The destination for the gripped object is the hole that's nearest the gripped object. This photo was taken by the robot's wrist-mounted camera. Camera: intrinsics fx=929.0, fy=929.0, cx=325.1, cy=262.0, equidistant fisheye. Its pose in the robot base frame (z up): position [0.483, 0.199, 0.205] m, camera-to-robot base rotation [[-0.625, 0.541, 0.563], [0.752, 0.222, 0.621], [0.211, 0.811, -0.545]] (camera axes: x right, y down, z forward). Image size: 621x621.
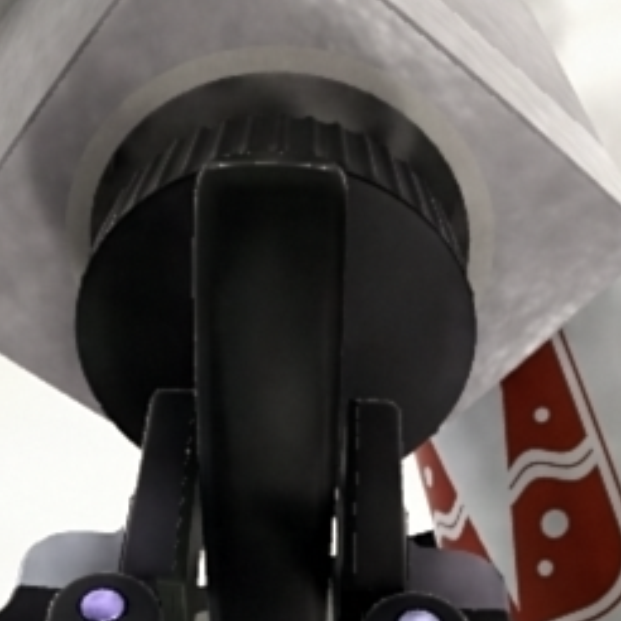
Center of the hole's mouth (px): (278, 253)
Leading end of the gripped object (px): (277, 282)
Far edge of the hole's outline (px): (266, 399)
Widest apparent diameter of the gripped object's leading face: 357 px
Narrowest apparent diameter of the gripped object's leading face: 310 px
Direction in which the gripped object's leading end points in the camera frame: [-0.02, -0.48, 0.88]
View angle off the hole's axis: 31°
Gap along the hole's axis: 3 mm
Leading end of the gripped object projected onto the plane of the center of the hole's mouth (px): (278, 275)
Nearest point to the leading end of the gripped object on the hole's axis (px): (277, 260)
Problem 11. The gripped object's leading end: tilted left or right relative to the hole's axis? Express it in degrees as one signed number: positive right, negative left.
-1
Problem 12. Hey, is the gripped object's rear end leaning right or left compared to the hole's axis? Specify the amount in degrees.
Right, 1°
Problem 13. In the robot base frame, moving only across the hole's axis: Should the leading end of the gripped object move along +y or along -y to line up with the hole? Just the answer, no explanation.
-y
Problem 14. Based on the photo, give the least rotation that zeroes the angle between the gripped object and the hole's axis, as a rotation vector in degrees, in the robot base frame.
[-1, 3, 1]
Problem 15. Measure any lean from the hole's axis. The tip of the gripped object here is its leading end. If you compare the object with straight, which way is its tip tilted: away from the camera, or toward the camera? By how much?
Away from the camera, 3 degrees
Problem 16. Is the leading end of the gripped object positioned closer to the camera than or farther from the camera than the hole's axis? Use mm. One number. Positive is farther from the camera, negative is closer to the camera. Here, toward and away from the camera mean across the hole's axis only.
5
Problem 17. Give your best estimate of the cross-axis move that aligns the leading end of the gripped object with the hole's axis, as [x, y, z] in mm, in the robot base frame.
[-3.9, -2.5, -2.0]
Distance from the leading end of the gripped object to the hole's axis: 5 mm
